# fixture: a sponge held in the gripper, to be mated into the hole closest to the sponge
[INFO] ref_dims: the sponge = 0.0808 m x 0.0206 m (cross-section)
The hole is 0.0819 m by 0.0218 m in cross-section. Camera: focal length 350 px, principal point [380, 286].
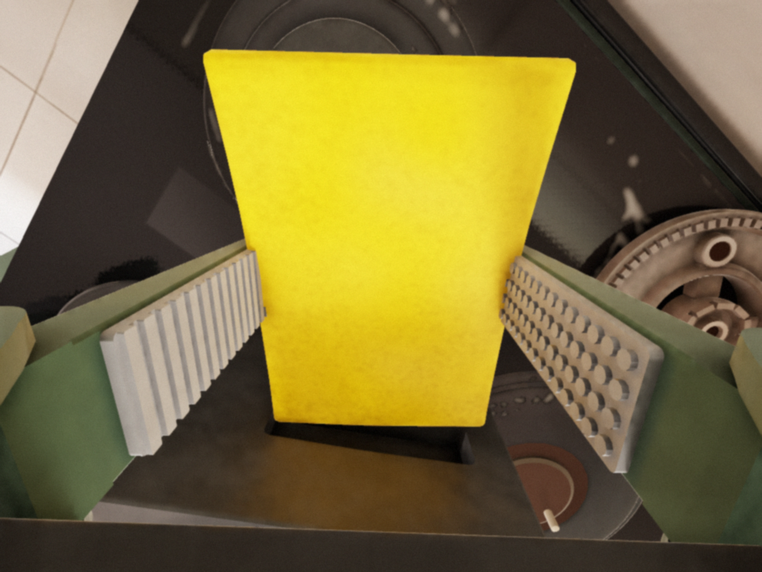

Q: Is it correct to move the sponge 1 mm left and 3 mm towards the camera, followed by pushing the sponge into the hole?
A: Not yet. Tilt the sponge's rear end 7° right and 13° away from the camera, pivoting on its leading end. Then make that move, and guide it straight in.

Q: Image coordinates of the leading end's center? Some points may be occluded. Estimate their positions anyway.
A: [379, 406]

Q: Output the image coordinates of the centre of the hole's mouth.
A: [371, 430]

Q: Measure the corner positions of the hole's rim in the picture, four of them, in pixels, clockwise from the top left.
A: [278, 398], [464, 427], [477, 467], [261, 434]

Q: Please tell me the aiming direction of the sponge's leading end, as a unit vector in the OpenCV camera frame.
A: [-0.02, 0.86, 0.50]

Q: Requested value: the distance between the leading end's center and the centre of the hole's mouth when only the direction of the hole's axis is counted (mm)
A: 10 mm

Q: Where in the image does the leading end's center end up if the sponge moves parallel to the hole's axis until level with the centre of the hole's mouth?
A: [375, 426]

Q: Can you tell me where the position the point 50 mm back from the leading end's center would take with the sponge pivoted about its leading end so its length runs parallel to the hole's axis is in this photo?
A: [403, 290]
